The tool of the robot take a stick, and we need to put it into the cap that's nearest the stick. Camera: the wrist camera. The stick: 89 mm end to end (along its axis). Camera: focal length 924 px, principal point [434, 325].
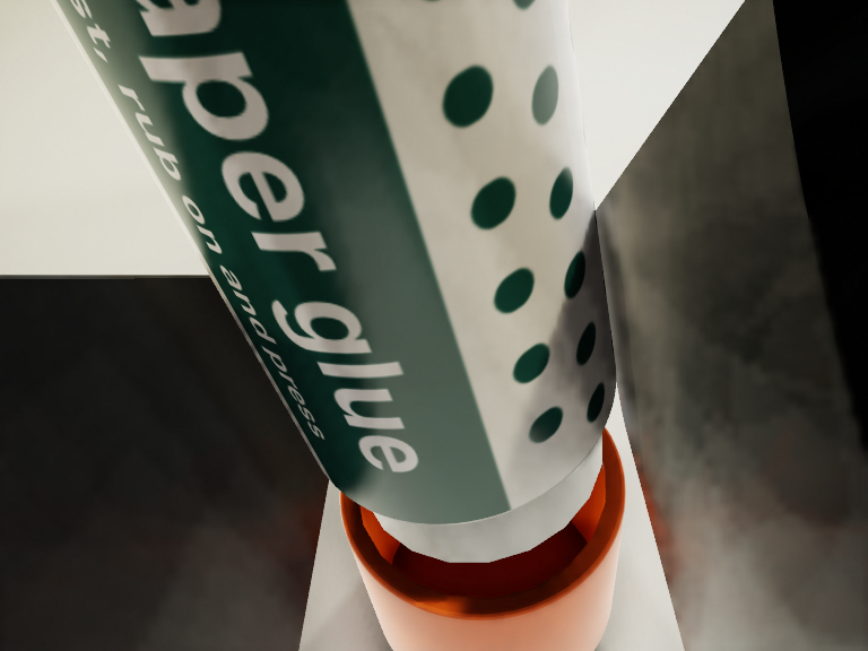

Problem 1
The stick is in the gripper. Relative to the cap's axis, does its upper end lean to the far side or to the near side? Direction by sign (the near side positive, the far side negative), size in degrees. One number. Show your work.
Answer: Bottom at [479, 450]
30 mm back along its center line: [401, 220]
If it were straight, that would be at [453, 225]
The difference has a component of 14.3 px to the far side
At about 9.72 px/mm, that's 14.3 / 9.72 = 1.5 mm
Its upper end leans asin(1.5 / 30) = 3° that way, so its bottom points to the near side
So: -3
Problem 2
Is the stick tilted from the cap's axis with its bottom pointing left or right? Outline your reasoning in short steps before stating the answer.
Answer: Bottom at [479, 450]
30 mm back along its center line: [401, 220]
If it were straight, that would be at [453, 225]
The difference has a component of 52.2 px left
At about 13.97 px/mm, that's 52.2 / 13.97 = 3.7 mm
Its upper end leans asin(3.7 / 30) = 7° that way, so its bottom points right
So: Right
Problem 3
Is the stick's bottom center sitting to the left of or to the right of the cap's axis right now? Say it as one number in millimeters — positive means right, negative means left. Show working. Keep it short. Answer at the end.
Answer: Bottom at [479, 450], cap at [480, 479]
Gap along the axis ≈ 5.3 mm
Pushed straight in, it lands at [482, 479]
Its miss has a component of 2.3 px right
Scale that way ≈ 9.99 px/mm
Offset = 2.3 / 9.99 = 0.2 mm
So: 0.2
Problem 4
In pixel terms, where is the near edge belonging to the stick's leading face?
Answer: [491, 562]
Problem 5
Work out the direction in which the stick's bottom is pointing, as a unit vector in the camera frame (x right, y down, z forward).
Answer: [0.22, 0.65, 0.72]
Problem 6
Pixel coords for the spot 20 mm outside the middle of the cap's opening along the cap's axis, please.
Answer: [466, 358]
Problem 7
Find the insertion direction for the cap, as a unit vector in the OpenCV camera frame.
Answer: [0.10, 0.64, 0.77]
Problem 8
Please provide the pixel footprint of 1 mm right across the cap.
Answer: 10.0
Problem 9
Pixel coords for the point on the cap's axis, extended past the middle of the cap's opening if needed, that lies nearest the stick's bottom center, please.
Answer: [477, 451]
